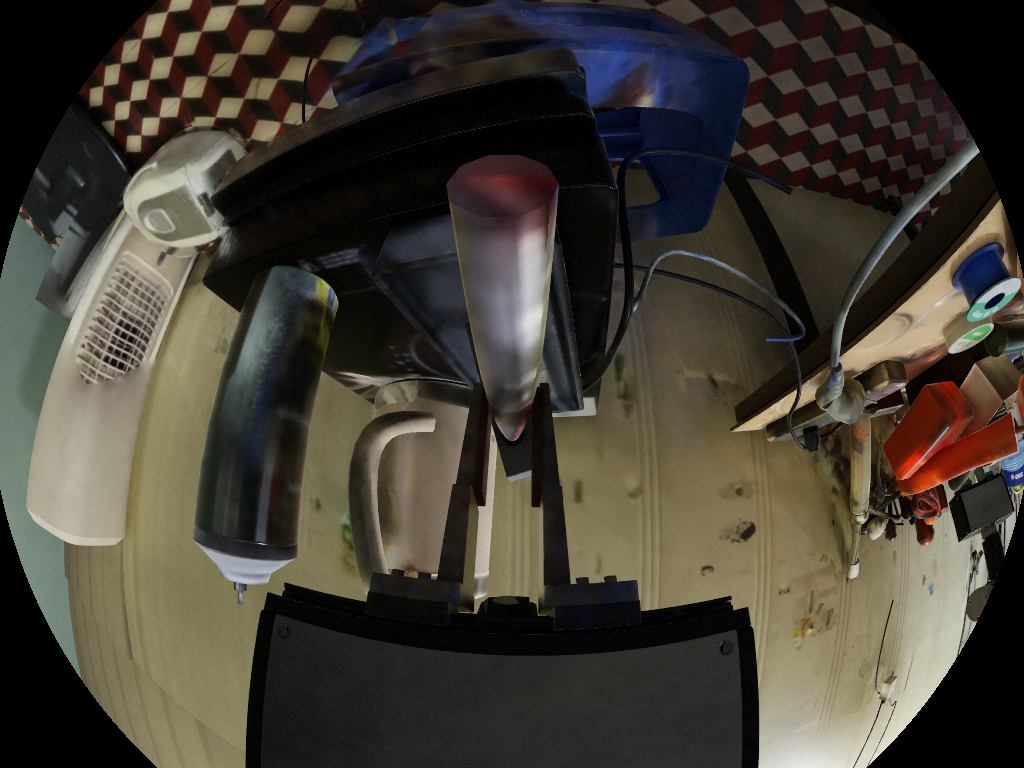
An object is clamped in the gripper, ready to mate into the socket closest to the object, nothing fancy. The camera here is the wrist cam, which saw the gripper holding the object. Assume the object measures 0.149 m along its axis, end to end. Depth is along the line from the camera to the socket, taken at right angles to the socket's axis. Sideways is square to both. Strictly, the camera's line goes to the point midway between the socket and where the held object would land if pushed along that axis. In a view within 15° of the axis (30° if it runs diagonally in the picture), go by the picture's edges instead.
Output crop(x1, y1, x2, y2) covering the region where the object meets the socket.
crop(460, 380, 560, 480)
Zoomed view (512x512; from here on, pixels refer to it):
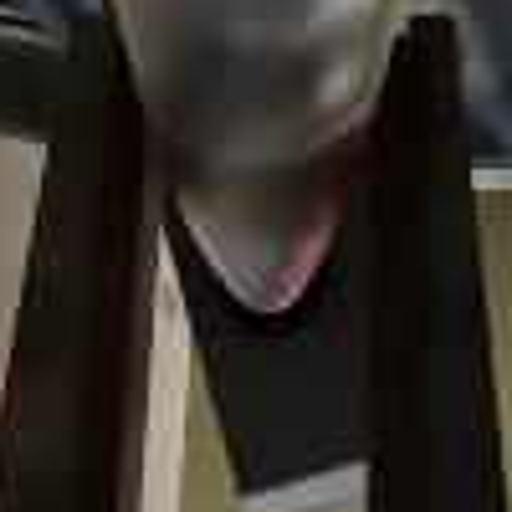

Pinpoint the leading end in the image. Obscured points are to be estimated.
[267, 275]

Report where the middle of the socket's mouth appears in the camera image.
[271, 276]

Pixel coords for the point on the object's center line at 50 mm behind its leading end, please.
[259, 104]

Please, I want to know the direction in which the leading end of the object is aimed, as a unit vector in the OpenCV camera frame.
[0.01, 0.39, 0.92]

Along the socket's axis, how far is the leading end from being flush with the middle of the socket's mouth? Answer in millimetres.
3.0 mm

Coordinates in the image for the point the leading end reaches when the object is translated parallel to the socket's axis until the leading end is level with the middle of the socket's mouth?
[270, 281]

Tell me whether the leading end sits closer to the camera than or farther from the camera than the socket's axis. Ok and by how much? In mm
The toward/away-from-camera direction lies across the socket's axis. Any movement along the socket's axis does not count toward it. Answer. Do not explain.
Closer, 0.4 mm

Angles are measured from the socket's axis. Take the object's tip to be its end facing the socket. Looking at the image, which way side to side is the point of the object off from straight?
Left

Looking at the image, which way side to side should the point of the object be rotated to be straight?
Right

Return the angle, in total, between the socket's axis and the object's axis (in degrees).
7°

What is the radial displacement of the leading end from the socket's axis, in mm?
0.5 mm
